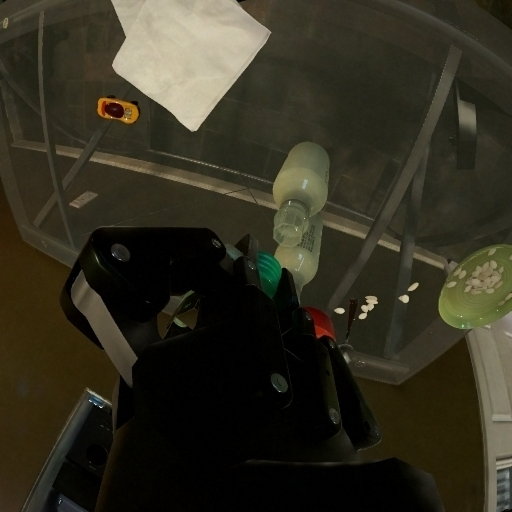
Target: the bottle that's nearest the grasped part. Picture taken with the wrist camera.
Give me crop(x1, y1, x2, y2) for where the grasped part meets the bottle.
crop(210, 180, 330, 300)
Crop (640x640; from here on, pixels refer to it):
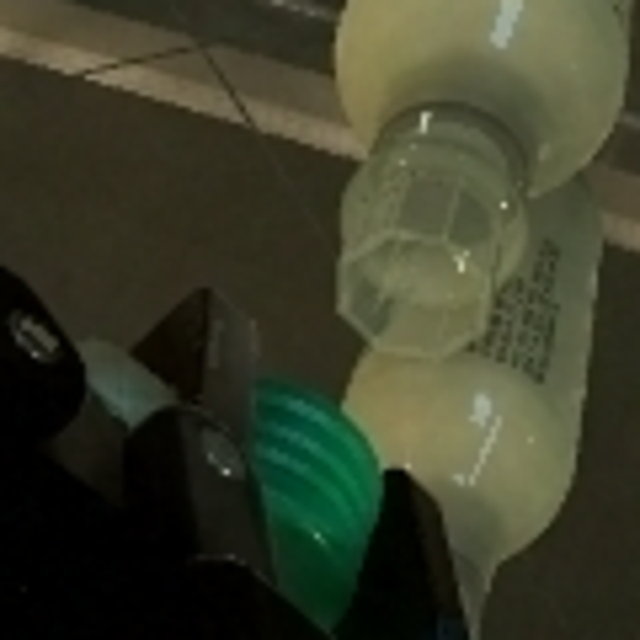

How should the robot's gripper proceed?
Move the grasped part 0.009 m right and 0.005 m to the near side. Then push it straight on.
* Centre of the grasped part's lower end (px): (269, 464)
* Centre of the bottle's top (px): (412, 295)
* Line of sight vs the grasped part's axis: 44°
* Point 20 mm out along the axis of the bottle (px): (383, 394)
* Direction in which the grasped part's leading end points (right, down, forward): [0.26, -0.62, 0.74]
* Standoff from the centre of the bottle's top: 0.032 m
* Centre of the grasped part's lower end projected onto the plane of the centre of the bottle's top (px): (331, 301)
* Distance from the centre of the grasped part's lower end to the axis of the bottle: 0.011 m
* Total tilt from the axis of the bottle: 0°
